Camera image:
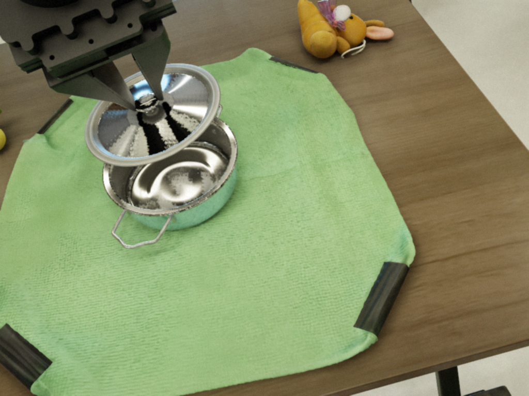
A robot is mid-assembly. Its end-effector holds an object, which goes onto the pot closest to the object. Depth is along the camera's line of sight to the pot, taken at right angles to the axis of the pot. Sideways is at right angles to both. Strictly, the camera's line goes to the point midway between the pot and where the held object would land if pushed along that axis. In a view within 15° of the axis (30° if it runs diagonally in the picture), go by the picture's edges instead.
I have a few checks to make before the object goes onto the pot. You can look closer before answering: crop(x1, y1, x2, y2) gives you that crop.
crop(110, 40, 370, 300)
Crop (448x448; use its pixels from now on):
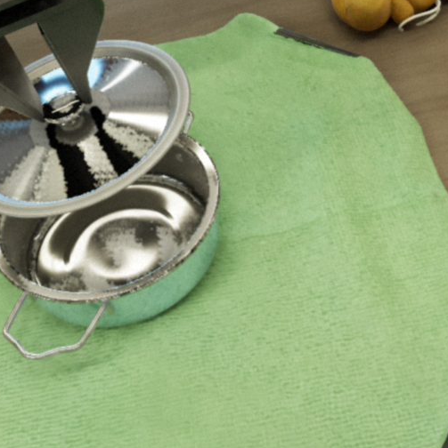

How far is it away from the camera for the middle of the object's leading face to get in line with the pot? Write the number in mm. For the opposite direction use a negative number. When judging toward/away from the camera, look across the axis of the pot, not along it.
-15.9

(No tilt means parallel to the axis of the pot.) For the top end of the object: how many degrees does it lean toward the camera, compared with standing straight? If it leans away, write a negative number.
-2°

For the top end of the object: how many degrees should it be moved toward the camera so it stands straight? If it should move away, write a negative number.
+2°

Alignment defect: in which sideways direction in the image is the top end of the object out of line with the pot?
Left

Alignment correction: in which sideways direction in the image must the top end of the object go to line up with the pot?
Right
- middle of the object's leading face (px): (74, 125)
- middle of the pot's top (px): (102, 203)
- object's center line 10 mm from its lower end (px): (63, 107)
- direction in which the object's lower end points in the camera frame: [0.22, 0.58, 0.78]
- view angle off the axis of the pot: 45°
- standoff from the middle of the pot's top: 30.1 mm
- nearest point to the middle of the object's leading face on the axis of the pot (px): (79, 152)
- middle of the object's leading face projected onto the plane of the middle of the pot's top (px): (96, 176)
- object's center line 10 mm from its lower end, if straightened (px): (65, 106)
